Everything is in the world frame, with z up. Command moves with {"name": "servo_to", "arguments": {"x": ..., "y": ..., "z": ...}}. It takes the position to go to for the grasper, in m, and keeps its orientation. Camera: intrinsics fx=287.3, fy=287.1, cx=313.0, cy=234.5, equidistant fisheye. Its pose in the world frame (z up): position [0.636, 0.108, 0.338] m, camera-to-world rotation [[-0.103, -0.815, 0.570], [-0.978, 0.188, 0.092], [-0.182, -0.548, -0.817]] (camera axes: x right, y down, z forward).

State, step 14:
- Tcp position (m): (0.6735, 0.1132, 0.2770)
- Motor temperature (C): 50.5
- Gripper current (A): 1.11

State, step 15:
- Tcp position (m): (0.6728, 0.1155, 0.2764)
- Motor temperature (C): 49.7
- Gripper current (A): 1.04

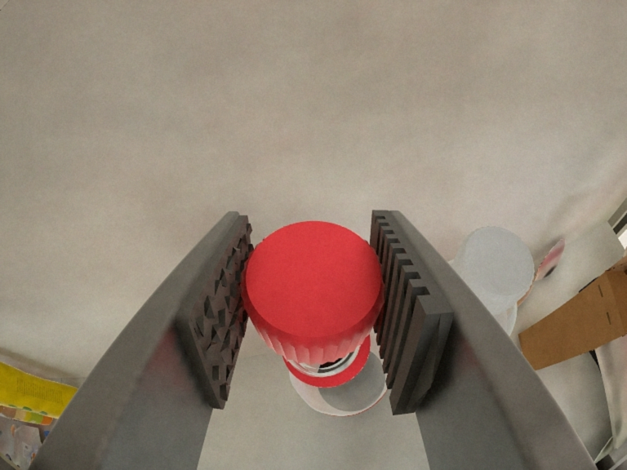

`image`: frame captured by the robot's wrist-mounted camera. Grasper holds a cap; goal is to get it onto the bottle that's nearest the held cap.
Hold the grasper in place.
{"name": "servo_to", "arguments": {"x": 0.6728, "y": 0.1155, "z": 0.2764}}
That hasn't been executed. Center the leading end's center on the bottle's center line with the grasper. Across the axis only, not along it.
{"name": "servo_to", "arguments": {"x": 0.6711, "y": 0.1180, "z": 0.2764}}
